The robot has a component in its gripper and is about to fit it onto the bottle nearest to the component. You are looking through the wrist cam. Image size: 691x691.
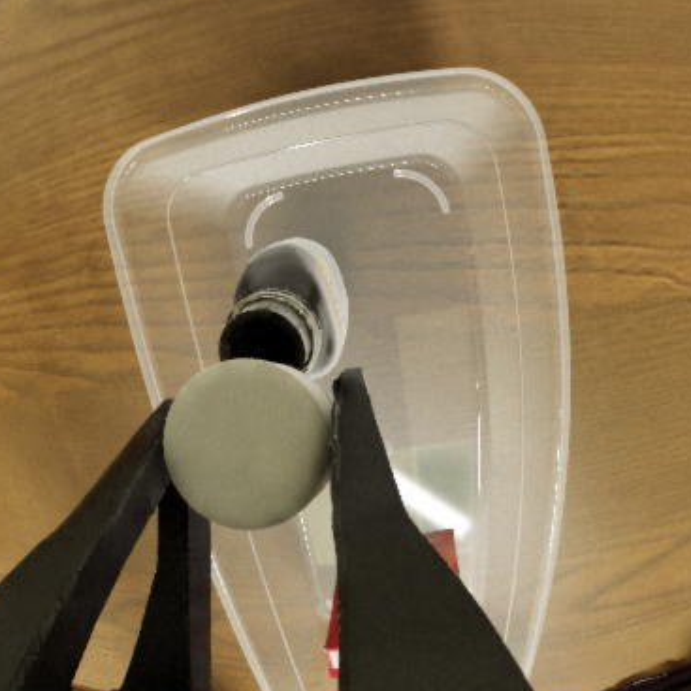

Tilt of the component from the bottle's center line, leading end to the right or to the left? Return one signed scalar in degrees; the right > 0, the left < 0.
3.1

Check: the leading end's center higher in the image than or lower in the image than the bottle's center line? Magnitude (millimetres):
lower, 5 mm

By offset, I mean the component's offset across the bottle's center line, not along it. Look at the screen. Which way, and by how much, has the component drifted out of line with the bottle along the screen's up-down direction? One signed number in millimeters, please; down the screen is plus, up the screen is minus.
+5 mm

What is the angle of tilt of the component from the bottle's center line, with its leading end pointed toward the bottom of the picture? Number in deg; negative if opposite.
22.7

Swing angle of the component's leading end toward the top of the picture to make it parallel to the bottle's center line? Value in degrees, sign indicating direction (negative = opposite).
22.7

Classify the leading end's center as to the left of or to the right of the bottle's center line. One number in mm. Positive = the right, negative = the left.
10

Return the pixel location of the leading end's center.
(265, 438)

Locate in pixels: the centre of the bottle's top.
(260, 353)

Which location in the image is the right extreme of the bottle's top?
(305, 356)

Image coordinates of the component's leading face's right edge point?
(341, 445)

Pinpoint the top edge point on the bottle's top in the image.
(260, 309)

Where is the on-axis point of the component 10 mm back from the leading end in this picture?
(249, 443)

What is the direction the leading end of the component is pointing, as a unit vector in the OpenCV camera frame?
[0.23, 0.12, 0.97]

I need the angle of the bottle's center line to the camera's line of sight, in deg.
22.1°

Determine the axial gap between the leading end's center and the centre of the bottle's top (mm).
39 mm
